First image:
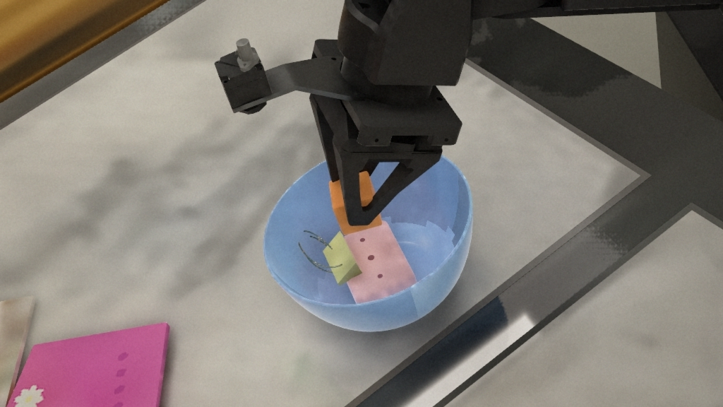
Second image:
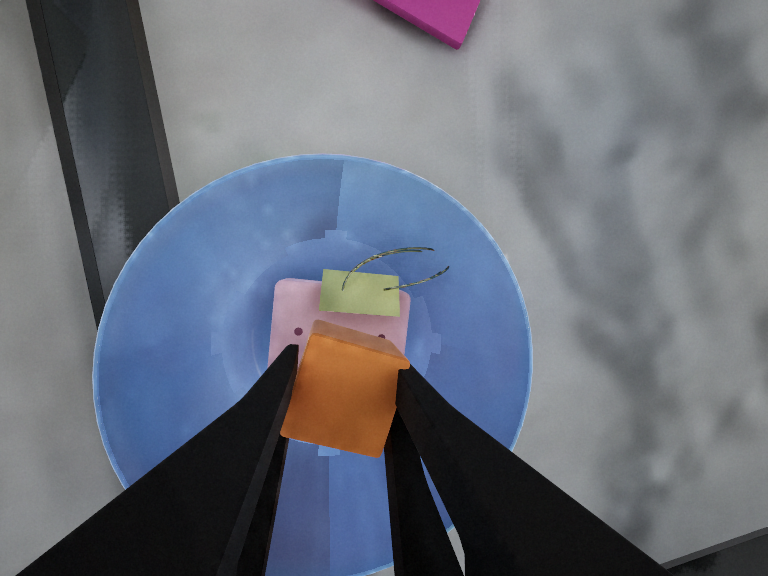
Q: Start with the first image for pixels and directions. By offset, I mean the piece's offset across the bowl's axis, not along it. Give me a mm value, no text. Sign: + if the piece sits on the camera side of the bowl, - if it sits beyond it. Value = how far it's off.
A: -1.2
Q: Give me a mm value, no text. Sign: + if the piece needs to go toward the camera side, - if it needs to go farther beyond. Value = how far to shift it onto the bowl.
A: 1.2
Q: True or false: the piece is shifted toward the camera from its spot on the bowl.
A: False
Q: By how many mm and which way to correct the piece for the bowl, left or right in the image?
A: 2.3 mm right
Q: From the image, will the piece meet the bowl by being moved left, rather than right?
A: No
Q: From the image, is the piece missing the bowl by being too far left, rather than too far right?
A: Yes
